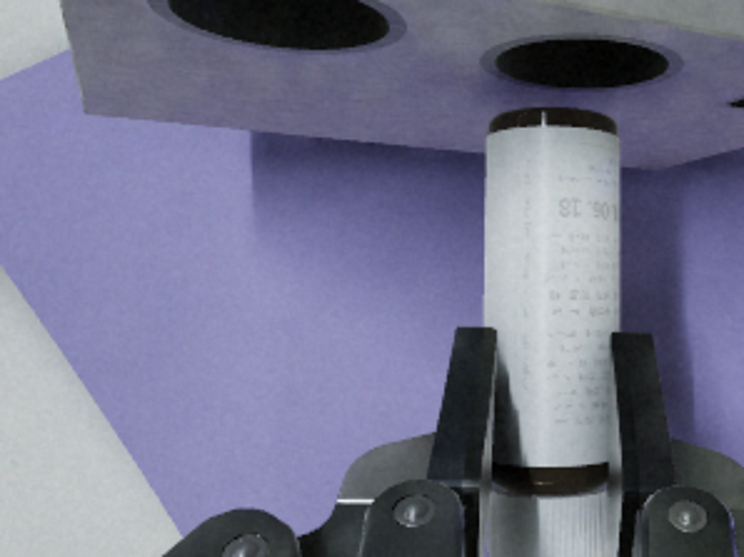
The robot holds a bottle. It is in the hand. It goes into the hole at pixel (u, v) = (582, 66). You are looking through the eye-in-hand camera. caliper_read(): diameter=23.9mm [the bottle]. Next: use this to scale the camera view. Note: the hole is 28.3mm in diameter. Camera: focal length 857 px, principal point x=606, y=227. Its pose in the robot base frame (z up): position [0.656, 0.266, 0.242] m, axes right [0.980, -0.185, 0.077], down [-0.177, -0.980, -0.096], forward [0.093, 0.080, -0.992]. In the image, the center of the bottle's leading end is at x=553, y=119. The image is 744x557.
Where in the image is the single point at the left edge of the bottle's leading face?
x=488, y=119
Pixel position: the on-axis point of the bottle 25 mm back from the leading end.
x=552, y=258
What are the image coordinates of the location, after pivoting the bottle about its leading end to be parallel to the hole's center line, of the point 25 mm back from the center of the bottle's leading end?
x=552, y=258
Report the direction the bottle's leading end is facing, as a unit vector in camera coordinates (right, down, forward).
[0.00, -0.99, 0.10]
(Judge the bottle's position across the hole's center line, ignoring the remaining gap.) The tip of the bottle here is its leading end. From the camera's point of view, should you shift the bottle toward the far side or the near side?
The near side
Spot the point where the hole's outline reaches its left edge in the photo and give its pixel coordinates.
x=494, y=64
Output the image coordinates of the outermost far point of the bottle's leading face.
x=554, y=133
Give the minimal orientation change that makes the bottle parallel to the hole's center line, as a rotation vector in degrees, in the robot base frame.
[0, 0, 0]
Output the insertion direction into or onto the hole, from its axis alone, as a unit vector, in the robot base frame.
[0.19, 0.98, 0.00]
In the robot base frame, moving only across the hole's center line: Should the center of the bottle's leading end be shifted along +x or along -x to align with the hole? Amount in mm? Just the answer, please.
4.3 mm +x
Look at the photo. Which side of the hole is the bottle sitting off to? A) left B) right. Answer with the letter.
A
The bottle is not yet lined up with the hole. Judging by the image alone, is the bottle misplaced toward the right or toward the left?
Toward the left
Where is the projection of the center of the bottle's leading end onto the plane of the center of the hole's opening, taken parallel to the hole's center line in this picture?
x=553, y=90
